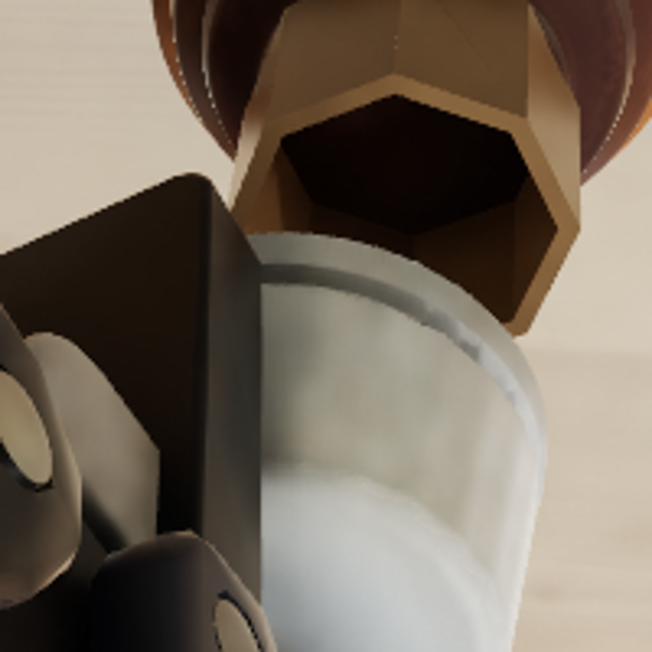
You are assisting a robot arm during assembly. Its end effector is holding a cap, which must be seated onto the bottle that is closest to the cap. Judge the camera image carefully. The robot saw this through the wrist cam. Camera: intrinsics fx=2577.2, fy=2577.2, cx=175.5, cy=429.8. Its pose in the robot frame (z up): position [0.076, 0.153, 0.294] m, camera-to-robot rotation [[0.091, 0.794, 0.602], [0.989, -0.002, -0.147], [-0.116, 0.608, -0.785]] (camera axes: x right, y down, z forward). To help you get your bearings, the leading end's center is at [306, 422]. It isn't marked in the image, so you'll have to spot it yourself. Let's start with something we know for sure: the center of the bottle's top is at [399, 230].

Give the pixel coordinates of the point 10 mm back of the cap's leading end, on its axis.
[284, 530]
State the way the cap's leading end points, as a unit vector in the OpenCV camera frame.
[0.17, -0.65, 0.74]
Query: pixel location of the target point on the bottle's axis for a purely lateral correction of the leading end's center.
[382, 426]
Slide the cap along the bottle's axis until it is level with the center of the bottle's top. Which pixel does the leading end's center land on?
[331, 227]
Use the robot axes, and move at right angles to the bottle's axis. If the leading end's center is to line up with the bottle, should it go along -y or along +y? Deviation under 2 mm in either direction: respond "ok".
+y
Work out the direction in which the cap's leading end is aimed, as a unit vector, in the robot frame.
[-0.05, 0.06, -1.00]
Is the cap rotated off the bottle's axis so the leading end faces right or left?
Right
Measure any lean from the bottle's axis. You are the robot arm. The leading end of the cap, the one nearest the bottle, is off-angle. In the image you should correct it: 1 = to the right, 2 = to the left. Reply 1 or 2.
2
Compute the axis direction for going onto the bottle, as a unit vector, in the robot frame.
[0.00, 0.00, -1.00]
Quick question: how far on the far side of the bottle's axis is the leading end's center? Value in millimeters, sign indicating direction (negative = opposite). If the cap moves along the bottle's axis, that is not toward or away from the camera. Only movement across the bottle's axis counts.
0.4
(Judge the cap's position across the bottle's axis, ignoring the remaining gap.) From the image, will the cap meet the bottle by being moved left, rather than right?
No
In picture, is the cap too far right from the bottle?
No
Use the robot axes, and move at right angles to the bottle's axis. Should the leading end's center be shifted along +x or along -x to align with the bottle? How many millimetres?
+x, 0.3 mm
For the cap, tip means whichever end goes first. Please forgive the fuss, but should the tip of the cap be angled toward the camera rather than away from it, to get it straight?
No
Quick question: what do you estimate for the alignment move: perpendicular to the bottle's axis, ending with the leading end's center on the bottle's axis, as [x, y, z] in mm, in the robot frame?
[0.3, 4.7, 0.0]
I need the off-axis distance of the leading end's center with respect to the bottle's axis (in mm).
4.7 mm
